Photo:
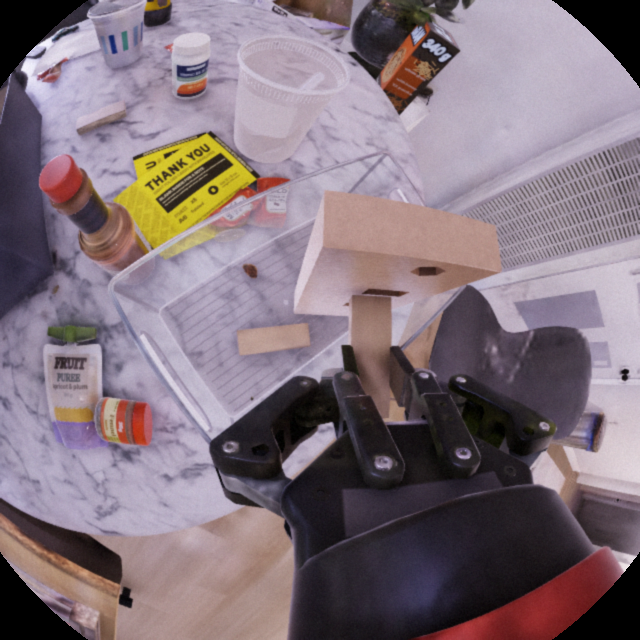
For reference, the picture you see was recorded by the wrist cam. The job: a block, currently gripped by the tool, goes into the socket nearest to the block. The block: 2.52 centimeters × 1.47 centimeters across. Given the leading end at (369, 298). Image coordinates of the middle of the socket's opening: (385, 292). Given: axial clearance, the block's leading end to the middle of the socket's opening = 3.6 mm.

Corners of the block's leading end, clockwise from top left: (351, 294), (391, 296), (385, 301), (348, 299)
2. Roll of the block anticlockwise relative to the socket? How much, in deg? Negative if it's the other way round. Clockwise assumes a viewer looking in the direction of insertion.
7
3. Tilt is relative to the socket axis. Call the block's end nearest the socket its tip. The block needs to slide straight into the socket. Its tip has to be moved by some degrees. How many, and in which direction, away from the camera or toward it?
2 degrees, toward the camera.
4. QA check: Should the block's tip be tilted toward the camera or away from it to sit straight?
The tip should be tilted 2° toward the camera.
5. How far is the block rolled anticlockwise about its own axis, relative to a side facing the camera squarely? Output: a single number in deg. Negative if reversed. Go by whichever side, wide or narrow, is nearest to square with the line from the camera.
-12
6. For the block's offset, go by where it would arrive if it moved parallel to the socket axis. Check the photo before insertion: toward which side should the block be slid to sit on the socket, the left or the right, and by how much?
The right, 10.2 mm
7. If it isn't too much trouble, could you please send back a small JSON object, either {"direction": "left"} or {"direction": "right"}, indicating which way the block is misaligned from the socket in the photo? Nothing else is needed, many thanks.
{"direction": "left"}
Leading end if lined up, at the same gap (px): (385, 298)
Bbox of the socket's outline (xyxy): [360, 288, 410, 296]
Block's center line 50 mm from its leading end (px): (368, 376)
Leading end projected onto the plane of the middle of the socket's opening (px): (369, 292)
